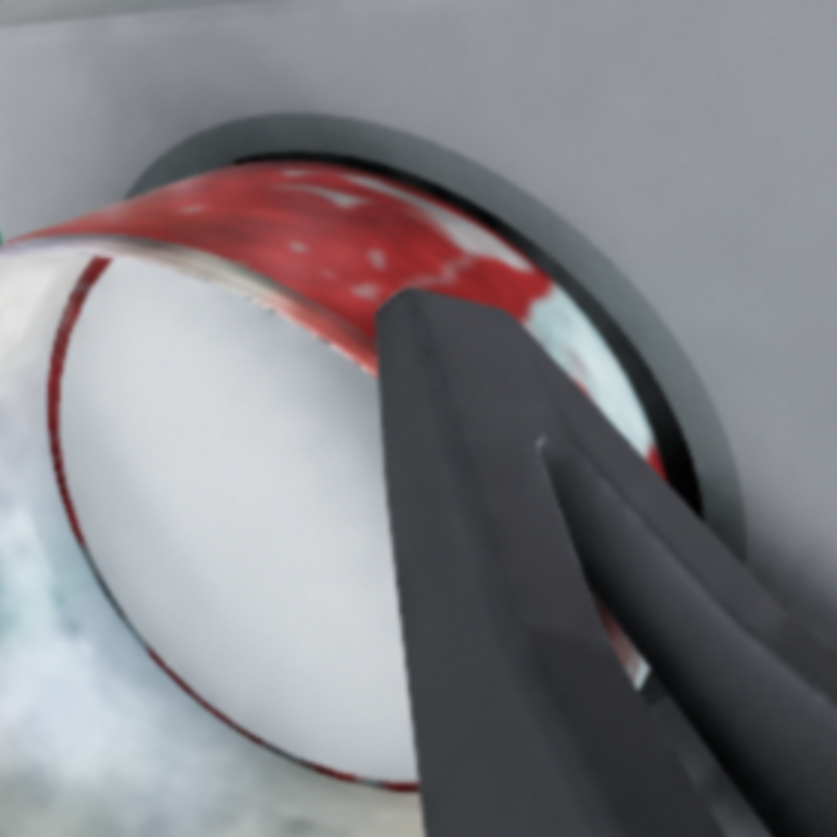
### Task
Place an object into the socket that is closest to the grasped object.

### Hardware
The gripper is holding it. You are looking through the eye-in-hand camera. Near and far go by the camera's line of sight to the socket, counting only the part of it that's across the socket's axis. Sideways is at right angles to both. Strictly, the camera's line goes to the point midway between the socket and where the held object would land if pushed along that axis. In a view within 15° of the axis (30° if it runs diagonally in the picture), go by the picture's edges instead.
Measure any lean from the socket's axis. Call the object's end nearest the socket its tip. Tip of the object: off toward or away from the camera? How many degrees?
Away, 15°
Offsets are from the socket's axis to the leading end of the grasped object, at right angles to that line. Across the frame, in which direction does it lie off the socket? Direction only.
left
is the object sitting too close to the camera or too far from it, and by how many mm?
too close to the camera, 1 mm
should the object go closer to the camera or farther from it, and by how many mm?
farther from the camera, 1 mm
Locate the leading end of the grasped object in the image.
(318, 507)
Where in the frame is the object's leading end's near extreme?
(553, 264)
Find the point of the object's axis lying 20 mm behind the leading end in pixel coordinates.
(232, 582)
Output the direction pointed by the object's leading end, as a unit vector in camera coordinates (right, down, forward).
[0.52, -0.42, 0.74]
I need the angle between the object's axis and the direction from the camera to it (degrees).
39
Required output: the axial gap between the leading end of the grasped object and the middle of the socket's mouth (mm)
12
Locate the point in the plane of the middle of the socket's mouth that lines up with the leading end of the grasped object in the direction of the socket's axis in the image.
(371, 451)
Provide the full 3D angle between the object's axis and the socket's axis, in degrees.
15
